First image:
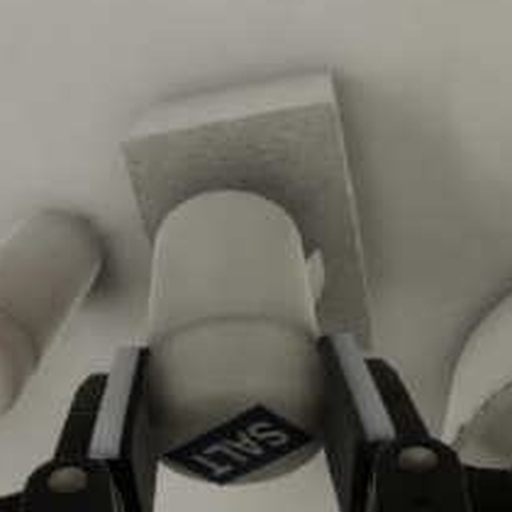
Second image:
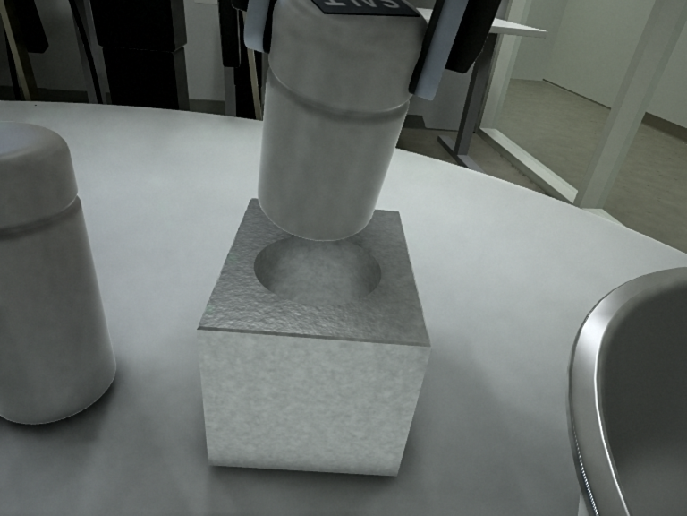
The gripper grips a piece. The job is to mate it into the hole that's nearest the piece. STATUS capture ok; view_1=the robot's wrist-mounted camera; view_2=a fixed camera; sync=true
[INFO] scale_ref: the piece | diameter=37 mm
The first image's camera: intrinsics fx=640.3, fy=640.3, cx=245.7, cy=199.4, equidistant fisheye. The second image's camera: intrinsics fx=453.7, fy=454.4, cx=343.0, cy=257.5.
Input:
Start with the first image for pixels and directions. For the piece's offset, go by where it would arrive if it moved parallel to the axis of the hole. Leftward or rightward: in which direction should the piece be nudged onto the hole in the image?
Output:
Rightward

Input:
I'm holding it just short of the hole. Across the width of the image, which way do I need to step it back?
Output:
To the right.

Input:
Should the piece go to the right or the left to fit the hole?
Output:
It should go to the right.

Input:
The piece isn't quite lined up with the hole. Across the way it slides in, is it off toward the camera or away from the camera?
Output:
toward

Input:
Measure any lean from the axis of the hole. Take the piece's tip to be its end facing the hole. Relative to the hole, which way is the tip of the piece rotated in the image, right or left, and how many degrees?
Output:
Left, 11.6 degrees

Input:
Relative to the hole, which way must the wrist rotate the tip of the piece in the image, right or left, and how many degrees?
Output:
Right, 11.6 degrees

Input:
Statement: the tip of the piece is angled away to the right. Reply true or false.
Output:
false

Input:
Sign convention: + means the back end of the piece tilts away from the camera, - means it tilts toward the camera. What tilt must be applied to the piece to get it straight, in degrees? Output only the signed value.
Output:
-11.4

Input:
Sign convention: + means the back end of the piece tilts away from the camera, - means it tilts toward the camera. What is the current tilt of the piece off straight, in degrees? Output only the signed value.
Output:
+11.4
